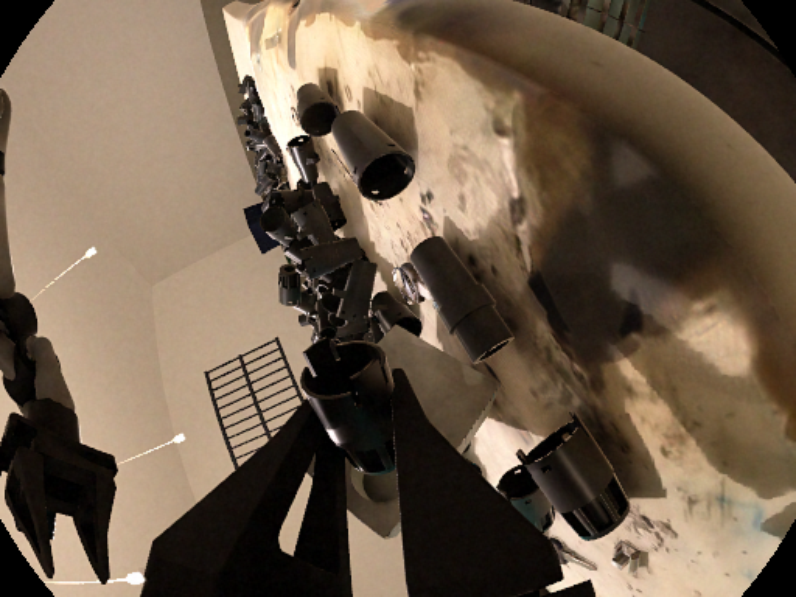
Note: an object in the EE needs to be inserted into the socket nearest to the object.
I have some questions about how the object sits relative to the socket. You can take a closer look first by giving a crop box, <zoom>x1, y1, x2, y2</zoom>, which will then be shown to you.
<zoom>270, 340, 490, 560</zoom>
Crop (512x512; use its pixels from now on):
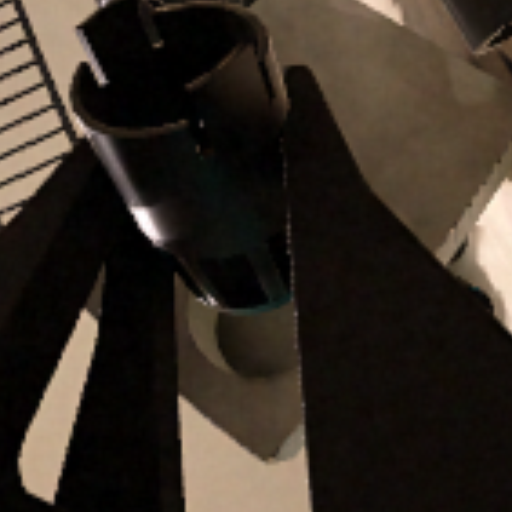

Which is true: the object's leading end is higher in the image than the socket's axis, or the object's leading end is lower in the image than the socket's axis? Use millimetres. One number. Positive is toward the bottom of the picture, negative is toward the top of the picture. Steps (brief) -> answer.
Leading end at (254, 256), socket at (257, 310)
Gap along the axis ≈ 25.4 mm
Pushed straight in, it lands at (275, 289)
Its miss has a component of 20.8 px toward the top of the picture
Scale that way ≈ 5.28 px/mm
Offset = 20.8 / 5.28 = 3.9 mm
=> -3.9

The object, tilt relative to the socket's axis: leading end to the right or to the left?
right

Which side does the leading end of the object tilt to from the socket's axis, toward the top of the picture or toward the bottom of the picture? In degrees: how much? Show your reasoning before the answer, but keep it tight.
Leading end at (254, 256)
30 mm back along its center line: (188, 114)
If it were straight, that would be at (213, 192)
The difference has a component of 86.0 px toward the top of the picture
At about 7.83 px/mm, that's 86.0 / 7.83 = 11.0 mm
Its tail end leans asin(11.0 / 30) = 22° that way, so its leading end points toward the bottom of the picture
=> down, 22°
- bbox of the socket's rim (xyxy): [187, 244, 328, 377]
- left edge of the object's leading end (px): (185, 261)
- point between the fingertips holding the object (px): (221, 107)
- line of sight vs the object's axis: 39°
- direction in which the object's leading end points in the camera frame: [0.23, 0.87, 0.43]
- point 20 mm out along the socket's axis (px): (238, 288)
